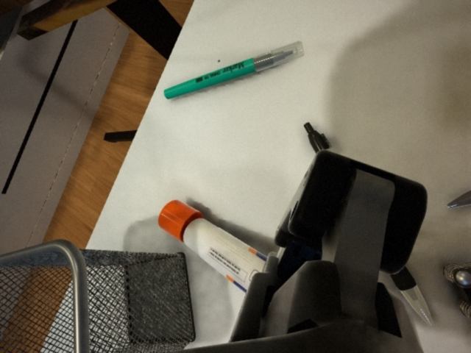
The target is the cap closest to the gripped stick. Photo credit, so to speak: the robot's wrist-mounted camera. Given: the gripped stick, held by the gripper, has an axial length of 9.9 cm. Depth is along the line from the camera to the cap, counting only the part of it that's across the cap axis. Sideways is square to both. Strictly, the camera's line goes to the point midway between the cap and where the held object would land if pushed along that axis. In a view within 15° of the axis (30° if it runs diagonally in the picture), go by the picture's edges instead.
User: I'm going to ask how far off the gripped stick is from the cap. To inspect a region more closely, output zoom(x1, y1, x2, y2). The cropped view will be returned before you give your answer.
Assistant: zoom(150, 190, 300, 340)
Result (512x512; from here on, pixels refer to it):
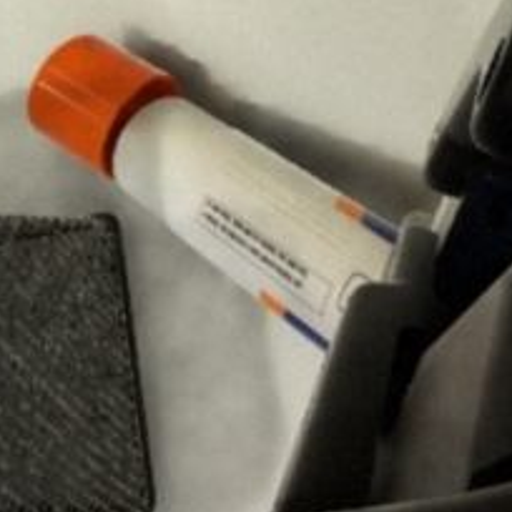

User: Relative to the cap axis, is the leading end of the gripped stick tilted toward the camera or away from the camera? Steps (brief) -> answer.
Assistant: If it were straight, the gripped stick would be seen about 63° from end-on
It's seen about 46° from end-on
Its tail end leans 63 - 46 = 17° toward the camera, so its leading end points away from the camera
Final answer: Away
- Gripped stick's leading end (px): [158, 146]
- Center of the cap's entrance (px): [142, 127]
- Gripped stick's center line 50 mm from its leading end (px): [307, 251]
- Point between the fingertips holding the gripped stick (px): [436, 326]
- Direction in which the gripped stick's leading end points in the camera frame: [-0.69, -0.26, 0.68]
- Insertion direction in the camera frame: [-0.82, -0.37, 0.43]
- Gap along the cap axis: 5.0 mm
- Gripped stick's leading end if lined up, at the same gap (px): [158, 137]
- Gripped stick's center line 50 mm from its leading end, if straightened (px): [338, 256]
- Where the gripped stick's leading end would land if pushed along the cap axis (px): [142, 136]
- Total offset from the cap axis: 3.0 mm
